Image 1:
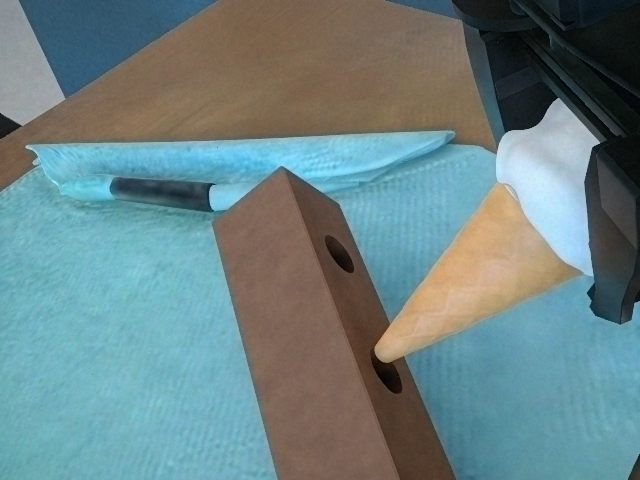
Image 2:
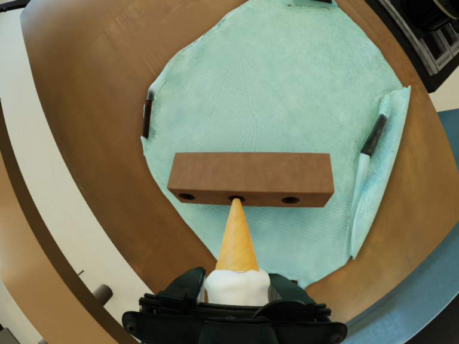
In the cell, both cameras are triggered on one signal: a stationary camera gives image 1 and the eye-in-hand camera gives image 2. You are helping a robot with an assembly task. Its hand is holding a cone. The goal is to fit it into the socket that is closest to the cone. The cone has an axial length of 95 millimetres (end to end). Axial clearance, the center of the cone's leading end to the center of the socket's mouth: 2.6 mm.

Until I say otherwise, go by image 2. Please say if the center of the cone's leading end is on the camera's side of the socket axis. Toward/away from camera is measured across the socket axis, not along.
yes

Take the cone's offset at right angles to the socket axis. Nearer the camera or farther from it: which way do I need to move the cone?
Farther from it.

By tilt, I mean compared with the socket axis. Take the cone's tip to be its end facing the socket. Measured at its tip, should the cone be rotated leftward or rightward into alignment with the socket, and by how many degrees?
Rightward, 6°

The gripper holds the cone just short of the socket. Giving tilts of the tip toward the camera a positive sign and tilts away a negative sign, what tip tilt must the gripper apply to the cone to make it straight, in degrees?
+3°

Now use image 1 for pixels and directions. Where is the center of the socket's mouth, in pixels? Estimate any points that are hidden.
(386, 370)

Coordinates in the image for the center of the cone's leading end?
(378, 357)

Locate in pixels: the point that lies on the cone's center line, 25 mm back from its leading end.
(450, 298)

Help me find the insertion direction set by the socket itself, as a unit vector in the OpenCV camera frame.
[-0.75, 0.56, 0.35]

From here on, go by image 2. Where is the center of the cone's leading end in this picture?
(236, 198)

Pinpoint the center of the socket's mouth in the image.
(236, 199)

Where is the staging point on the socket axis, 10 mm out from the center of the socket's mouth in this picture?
(235, 211)

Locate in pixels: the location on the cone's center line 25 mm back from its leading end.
(236, 231)

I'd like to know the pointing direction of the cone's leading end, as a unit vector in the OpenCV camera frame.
[0.00, -0.86, 0.51]

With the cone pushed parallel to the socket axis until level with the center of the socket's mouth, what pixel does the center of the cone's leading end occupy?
(236, 195)

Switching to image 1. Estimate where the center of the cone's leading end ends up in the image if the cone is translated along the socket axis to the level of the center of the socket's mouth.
(370, 362)
